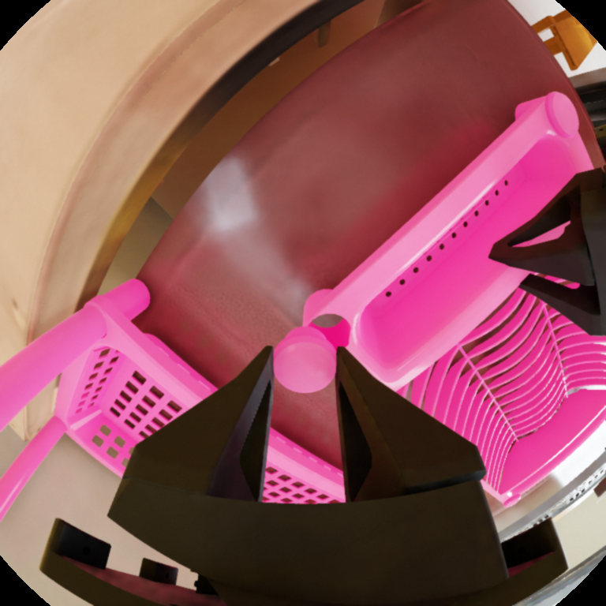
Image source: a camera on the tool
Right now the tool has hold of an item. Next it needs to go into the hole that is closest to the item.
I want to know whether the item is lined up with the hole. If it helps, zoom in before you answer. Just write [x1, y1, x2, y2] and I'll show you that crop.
[210, 270, 380, 440]
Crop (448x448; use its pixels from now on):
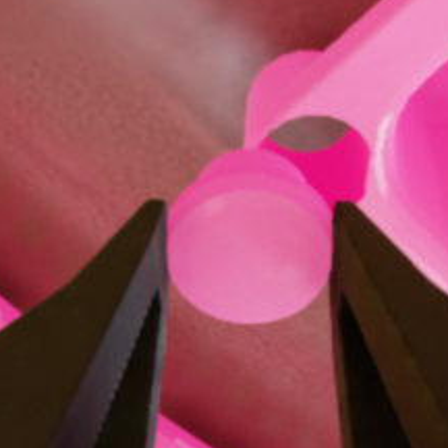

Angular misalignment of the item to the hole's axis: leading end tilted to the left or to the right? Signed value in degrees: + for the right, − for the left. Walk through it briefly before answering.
Leading end at (251, 200)
20 mm back along its center line: (249, 261)
If it were straight, that would be at (248, 262)
The difference has a component of 1.5 px to the right
At about 6.08 px/mm, that's 1.5 / 6.08 = 0.2 mm
Its tail end leans asin(0.2 / 20) = 1° that way, so its leading end points to the left
=> -1

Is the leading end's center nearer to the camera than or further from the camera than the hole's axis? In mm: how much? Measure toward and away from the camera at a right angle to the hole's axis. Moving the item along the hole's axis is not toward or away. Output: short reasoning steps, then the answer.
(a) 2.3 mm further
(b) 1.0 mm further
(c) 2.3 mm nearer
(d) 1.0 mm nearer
Leading end at (251, 200), hole at (313, 170)
Gap along the axis ≈ 6.9 mm
Pushed straight in, it lands at (251, 182)
Its miss has a component of 10.1 px further from the camera
Scale that way ≈ 4.44 px/mm
Offset = 10.1 / 4.44 = 2.3 mm
=> a

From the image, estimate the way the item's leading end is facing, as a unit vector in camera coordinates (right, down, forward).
[0.02, -0.36, 0.93]

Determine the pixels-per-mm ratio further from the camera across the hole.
4.5

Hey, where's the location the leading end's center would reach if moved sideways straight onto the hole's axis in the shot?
(315, 188)
